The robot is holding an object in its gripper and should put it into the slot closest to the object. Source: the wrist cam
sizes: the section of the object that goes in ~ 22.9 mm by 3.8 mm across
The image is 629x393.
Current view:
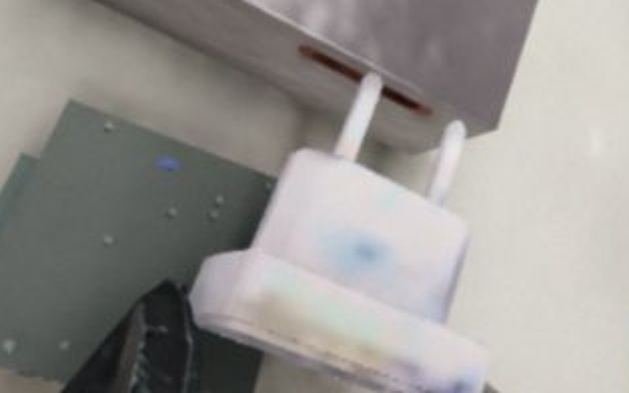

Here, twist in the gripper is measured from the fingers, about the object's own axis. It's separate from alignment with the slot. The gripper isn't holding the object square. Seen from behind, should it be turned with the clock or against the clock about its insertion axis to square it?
It should be turned against the clock.
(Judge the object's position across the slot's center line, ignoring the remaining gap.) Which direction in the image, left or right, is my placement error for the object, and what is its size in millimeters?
Right, 10.2 mm
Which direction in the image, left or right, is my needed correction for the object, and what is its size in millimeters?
Left, 10.2 mm
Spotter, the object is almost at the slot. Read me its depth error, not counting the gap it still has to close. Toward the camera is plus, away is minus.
+6.4 mm
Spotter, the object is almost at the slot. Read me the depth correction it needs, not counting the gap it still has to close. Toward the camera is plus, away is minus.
-6.4 mm
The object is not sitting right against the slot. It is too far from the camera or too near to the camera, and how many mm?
Too near to the camera, by 6.4 mm.
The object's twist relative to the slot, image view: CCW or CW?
CW
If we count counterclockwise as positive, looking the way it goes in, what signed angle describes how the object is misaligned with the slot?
-4°
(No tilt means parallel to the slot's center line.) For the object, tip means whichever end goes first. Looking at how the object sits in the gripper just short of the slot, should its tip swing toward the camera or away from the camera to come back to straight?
Its tip should swing 4° toward the camera.
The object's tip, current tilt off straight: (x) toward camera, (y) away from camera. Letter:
y
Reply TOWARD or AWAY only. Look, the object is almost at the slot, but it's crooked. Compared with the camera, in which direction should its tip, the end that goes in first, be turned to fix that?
TOWARD
